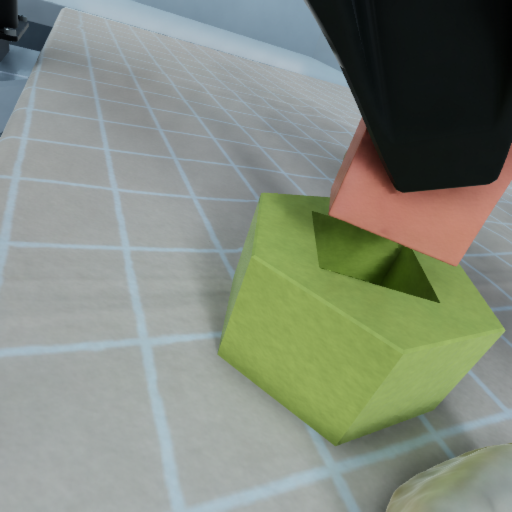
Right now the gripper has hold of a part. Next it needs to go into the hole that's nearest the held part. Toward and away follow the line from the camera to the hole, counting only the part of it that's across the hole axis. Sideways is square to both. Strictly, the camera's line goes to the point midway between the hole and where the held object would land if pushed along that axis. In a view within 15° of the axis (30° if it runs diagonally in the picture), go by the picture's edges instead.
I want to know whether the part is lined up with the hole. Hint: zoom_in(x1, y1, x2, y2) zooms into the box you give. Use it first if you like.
zoom_in(250, 150, 470, 370)
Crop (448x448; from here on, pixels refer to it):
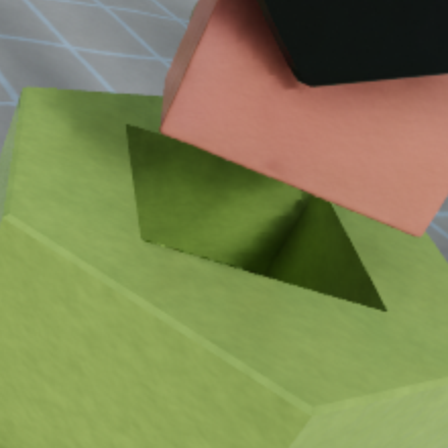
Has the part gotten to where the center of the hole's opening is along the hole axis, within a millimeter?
No
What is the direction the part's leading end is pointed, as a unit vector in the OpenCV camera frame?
[-0.32, 0.86, 0.40]
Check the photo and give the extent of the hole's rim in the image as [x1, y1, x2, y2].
[125, 123, 390, 313]
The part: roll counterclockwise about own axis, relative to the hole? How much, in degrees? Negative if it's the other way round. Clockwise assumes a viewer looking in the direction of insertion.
-11
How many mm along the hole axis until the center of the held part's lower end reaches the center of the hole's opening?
10 mm
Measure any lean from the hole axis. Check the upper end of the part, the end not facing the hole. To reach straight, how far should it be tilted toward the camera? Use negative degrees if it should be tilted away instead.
8°
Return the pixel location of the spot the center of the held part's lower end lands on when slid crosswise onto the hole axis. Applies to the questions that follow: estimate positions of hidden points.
(275, 149)
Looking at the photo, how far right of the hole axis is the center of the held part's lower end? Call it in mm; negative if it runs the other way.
0
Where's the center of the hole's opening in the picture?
(242, 207)
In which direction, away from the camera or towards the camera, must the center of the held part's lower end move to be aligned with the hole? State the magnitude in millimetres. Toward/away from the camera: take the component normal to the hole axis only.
0 mm
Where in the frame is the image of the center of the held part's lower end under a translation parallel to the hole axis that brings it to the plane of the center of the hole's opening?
(241, 207)
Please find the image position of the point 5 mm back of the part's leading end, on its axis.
(289, 117)
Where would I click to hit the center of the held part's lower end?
(273, 149)
